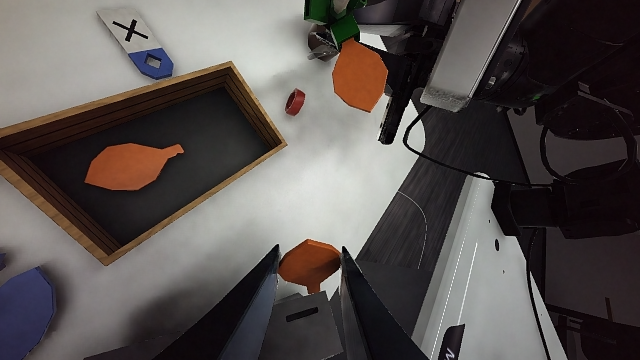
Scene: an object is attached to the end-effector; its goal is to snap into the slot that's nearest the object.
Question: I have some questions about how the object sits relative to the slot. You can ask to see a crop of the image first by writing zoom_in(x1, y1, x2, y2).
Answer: zoom_in(250, 200, 380, 330)
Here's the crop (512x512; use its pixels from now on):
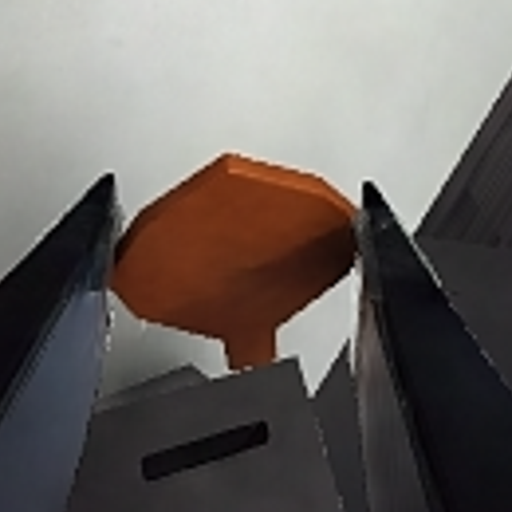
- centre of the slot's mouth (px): (207,449)
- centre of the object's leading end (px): (252,357)
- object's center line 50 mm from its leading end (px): (231,197)
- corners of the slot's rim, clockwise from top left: (139,457), (265,418), (271,442), (144,483)
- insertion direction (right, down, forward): [-0.24, 0.72, 0.66]
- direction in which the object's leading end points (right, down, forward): [0.03, 0.75, 0.66]
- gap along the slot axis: 29.1 mm
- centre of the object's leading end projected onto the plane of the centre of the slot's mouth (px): (218,411)
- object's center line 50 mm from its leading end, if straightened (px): (344,211)

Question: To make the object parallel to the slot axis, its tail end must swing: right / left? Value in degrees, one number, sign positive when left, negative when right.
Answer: -15

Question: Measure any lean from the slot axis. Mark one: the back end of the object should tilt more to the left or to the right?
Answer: right

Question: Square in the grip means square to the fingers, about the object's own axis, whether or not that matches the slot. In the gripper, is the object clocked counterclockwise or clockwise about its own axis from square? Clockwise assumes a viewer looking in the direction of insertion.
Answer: counterclockwise

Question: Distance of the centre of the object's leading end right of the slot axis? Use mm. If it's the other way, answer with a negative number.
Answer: 1.6

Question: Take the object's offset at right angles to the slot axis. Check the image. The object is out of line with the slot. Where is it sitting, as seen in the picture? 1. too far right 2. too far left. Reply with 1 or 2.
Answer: 1

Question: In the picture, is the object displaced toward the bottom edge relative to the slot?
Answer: No

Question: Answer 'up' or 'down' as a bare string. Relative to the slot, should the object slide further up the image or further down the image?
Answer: down

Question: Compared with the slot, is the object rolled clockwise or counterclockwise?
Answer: clockwise

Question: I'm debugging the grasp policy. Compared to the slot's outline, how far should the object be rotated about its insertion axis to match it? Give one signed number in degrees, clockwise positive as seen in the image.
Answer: -7°
